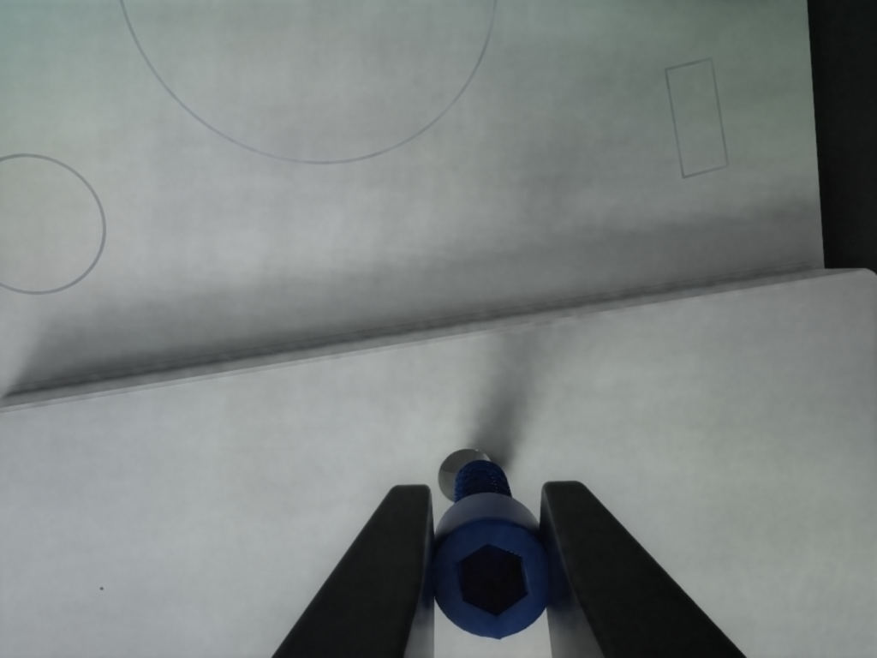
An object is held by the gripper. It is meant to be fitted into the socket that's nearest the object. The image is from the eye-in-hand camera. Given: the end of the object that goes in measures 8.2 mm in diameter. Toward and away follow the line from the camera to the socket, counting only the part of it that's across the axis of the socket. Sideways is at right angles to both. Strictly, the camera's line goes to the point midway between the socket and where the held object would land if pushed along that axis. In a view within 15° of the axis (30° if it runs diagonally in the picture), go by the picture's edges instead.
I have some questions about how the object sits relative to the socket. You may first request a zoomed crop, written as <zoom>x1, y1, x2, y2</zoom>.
<zoom>420, 410, 610, 600</zoom>
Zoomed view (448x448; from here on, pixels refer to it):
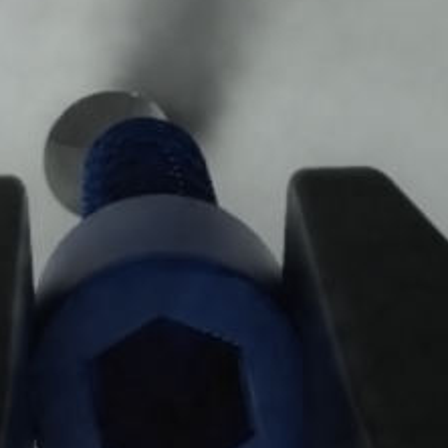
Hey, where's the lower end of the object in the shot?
(144, 176)
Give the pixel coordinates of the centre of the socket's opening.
(110, 157)
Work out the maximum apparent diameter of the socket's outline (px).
132
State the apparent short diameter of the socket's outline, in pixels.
125
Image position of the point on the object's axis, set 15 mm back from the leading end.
(155, 269)
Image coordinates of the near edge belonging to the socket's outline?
(83, 99)
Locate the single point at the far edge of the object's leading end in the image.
(171, 233)
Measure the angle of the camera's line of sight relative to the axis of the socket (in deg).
23
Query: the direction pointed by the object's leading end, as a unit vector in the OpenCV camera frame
[0.04, -0.05, 1.00]
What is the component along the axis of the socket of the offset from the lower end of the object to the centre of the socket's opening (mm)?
3.3
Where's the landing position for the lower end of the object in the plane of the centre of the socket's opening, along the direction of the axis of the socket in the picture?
(135, 157)
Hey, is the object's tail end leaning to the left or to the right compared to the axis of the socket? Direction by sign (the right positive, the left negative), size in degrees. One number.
-7
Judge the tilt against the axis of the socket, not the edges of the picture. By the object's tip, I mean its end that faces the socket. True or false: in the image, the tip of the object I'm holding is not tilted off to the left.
True
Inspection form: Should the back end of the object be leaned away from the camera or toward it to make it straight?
The back end should be leaned 6° away from the camera.
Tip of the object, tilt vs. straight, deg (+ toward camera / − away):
-6°
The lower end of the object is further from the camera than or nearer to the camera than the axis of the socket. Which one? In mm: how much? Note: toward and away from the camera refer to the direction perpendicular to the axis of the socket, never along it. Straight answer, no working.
0.8 mm further
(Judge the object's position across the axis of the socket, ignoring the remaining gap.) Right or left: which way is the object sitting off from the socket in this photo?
right
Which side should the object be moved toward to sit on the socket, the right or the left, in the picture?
left
